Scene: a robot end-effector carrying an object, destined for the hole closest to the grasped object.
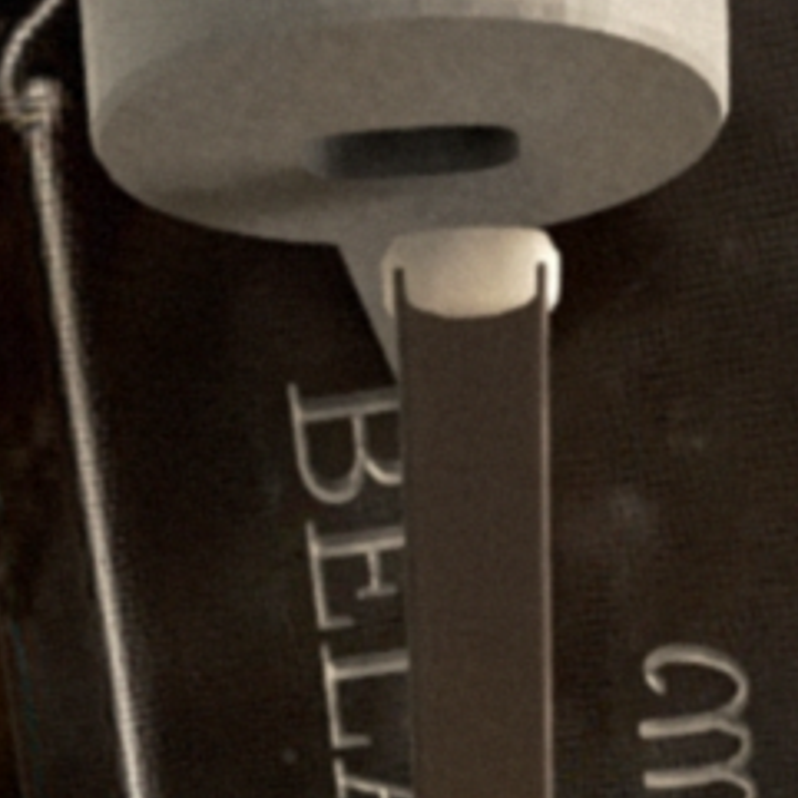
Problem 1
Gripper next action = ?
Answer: Swing the object's tail end 6° toward the camera, pivoting on its leading end. Shift the object 2.9 mm left and 1.6 mm toward the camera. Then push it straight in.
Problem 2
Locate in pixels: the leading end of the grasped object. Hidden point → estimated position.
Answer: (469, 232)
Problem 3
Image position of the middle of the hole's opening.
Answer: (410, 153)
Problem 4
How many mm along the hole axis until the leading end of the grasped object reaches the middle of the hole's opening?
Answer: 3.6 mm
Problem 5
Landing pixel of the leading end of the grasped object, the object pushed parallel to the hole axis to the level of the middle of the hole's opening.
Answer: (466, 160)
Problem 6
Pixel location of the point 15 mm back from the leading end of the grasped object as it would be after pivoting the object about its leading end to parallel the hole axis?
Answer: (482, 520)
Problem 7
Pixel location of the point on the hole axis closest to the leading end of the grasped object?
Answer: (414, 226)
